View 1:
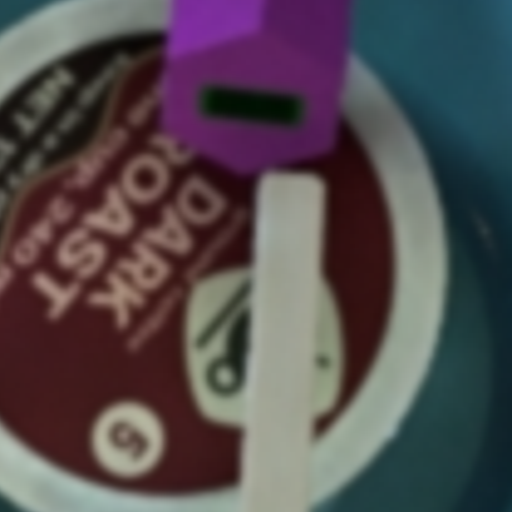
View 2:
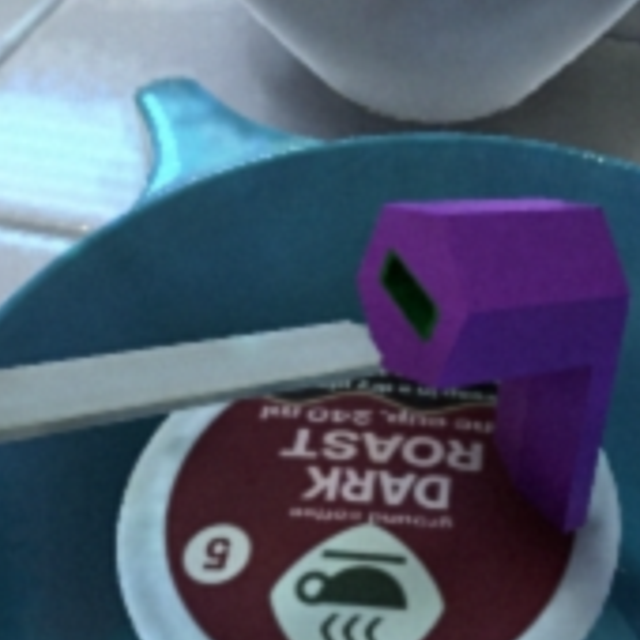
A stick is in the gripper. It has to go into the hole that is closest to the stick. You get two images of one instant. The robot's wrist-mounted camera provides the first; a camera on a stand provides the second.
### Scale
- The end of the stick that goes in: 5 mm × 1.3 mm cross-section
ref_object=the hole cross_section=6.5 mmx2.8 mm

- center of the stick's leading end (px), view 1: (292, 179)

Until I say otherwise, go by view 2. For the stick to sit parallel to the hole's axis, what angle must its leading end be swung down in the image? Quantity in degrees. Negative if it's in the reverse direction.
1

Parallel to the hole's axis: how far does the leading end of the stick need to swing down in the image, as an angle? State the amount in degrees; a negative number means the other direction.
1
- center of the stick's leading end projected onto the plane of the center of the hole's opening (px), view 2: (424, 339)

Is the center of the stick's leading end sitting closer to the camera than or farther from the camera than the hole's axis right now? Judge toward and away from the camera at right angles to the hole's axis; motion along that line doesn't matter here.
closer

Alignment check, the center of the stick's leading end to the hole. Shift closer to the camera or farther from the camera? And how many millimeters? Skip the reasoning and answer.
1.5 mm farther
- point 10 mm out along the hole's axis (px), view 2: (290, 306)
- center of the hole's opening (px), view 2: (408, 294)
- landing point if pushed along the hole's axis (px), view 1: (296, 125)
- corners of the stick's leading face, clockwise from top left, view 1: (260, 170), (325, 176), (323, 188), (258, 181)
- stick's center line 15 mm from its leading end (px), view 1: (280, 352)
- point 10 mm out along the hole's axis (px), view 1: (241, 217)
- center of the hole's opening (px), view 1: (251, 105)
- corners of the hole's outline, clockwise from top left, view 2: (393, 253), (435, 308), (423, 337), (382, 282)
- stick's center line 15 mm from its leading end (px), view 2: (166, 377)

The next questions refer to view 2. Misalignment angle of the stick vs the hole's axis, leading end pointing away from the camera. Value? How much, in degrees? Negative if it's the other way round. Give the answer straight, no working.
0
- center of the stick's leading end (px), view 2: (368, 346)
